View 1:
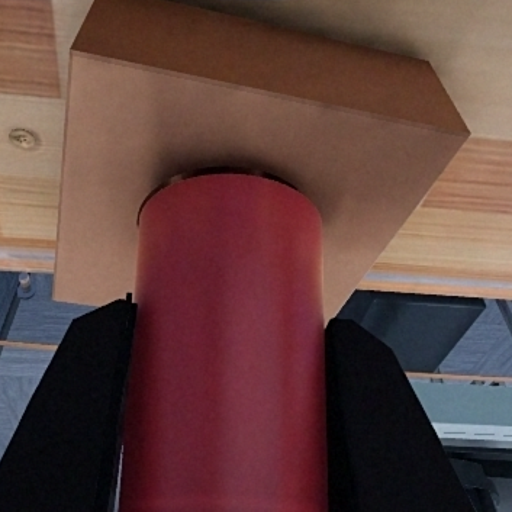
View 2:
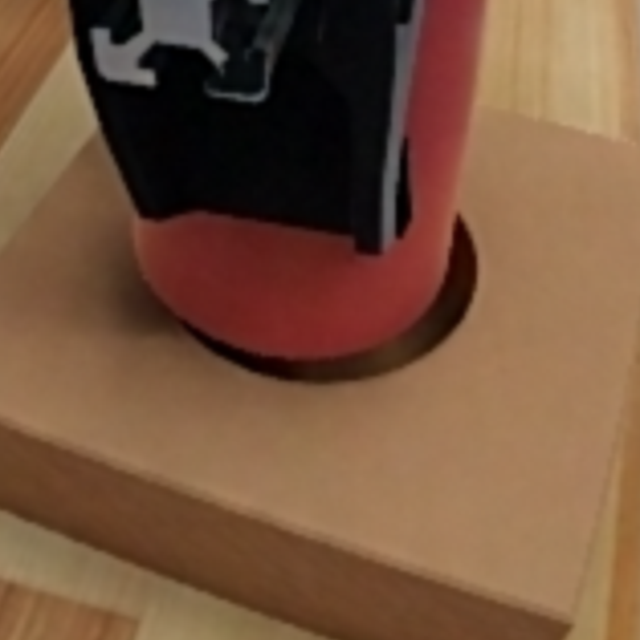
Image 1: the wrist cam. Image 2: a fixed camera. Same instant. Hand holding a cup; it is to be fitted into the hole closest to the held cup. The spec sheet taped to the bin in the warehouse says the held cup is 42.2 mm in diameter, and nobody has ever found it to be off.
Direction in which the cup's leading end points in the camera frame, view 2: [0.02, 0.63, 0.78]
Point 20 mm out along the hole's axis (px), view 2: [321, 140]
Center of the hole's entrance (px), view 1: [226, 228]
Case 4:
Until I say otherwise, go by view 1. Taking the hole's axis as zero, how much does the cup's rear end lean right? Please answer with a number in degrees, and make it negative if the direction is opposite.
-1
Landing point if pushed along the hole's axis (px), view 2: [292, 246]
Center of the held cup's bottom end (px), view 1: [230, 229]
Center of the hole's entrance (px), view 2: [319, 254]
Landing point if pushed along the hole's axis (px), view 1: [230, 218]
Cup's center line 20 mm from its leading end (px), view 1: [228, 316]
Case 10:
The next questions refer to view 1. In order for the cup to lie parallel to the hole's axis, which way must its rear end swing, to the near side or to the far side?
Near side
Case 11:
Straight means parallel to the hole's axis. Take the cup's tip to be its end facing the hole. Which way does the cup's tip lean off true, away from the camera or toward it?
Toward
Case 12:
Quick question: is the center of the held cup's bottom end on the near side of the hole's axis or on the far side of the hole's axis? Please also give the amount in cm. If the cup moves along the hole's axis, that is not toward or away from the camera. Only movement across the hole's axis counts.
Near side, 0.38 cm
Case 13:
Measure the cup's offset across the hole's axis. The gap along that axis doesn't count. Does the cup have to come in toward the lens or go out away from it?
out
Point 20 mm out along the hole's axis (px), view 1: [225, 307]
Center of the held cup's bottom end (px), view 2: [292, 231]
